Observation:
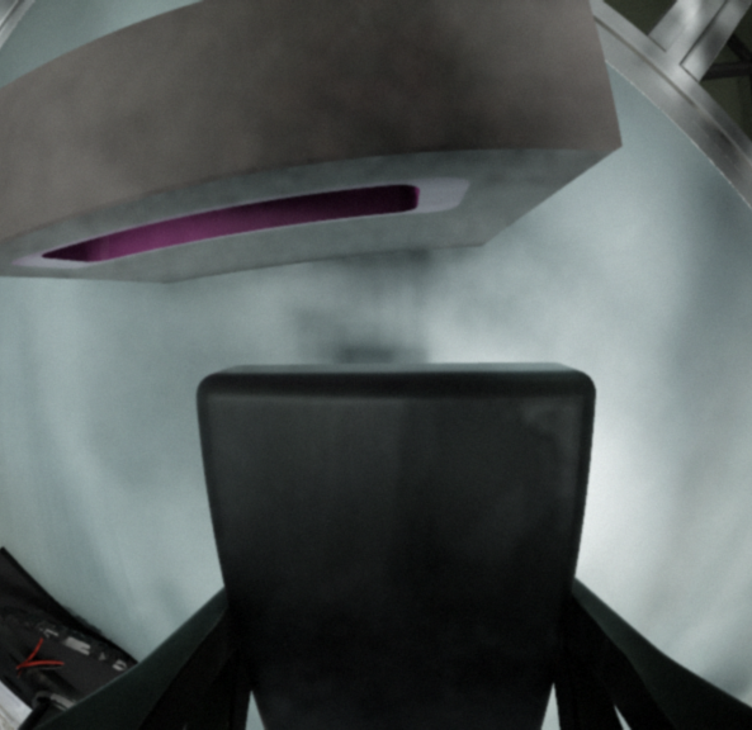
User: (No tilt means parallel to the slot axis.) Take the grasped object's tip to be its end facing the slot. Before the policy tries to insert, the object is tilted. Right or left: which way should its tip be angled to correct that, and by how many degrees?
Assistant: Left, 5 degrees
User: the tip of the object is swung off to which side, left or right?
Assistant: right
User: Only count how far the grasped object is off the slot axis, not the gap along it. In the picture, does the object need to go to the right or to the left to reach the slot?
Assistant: It needs to go to the left.
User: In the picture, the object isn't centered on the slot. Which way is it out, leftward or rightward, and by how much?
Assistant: Rightward, 28.7 mm
